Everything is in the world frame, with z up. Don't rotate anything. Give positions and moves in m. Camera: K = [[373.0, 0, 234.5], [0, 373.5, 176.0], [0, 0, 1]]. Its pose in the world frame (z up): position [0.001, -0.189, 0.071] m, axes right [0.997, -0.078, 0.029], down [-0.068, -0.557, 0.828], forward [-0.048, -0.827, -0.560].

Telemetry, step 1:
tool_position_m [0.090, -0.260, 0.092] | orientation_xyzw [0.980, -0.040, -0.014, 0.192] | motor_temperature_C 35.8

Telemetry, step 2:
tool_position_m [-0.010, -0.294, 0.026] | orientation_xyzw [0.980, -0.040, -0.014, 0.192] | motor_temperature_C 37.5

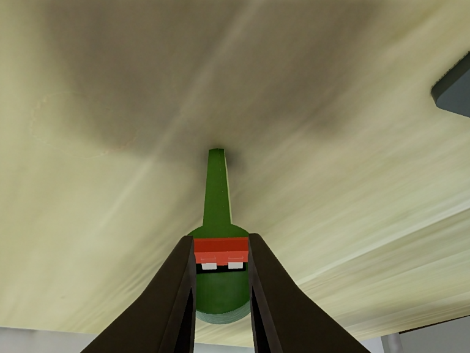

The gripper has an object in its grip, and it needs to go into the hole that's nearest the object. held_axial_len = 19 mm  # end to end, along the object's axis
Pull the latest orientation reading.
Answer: [0.980, -0.040, -0.014, 0.192]

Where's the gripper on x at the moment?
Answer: -0.010

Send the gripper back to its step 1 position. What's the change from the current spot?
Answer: [0.100, 0.034, 0.066]
